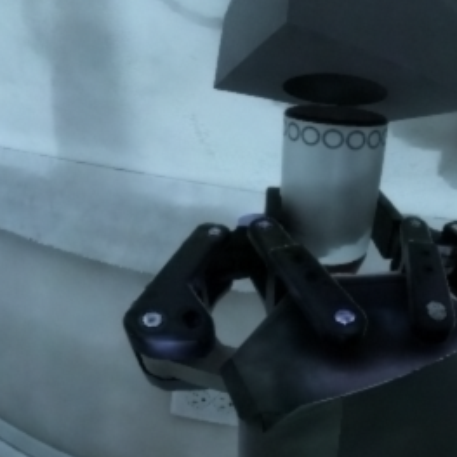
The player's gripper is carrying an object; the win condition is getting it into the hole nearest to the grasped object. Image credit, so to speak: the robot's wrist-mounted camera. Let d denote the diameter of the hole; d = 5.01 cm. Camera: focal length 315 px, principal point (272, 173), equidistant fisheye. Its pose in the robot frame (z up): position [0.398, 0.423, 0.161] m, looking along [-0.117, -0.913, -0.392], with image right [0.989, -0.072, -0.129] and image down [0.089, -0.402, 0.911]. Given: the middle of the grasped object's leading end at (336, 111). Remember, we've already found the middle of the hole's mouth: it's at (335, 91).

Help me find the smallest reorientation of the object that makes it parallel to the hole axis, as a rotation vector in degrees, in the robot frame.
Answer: [-21, -1, 0]

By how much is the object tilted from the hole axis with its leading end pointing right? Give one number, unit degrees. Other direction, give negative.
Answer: 1

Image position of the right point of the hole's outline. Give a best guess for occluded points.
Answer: (387, 96)

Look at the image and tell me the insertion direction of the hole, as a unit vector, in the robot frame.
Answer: [0.00, 0.37, -0.93]

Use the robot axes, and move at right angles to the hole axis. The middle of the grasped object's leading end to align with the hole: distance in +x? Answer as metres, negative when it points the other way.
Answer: -0.0010

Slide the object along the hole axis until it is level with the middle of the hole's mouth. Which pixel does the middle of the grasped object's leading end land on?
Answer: (337, 90)

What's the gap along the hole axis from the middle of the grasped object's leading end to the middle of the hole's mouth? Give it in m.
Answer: 0.0103 m

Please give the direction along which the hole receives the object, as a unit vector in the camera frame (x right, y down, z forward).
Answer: [0.09, -1.00, 0.02]

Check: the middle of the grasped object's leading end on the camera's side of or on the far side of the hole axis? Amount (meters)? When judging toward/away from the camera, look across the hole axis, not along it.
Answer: Unclear from this view: probably between 0.0050 m to the camera's side and 0.0070 m to the far side. I'd look again from closer, or from another side.

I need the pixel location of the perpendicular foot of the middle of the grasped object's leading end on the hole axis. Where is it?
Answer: (333, 112)

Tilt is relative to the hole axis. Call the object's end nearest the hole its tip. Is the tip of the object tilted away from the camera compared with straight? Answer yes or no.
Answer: no

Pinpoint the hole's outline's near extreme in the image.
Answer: (335, 73)

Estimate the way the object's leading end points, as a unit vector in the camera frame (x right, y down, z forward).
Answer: [0.03, -0.94, -0.34]
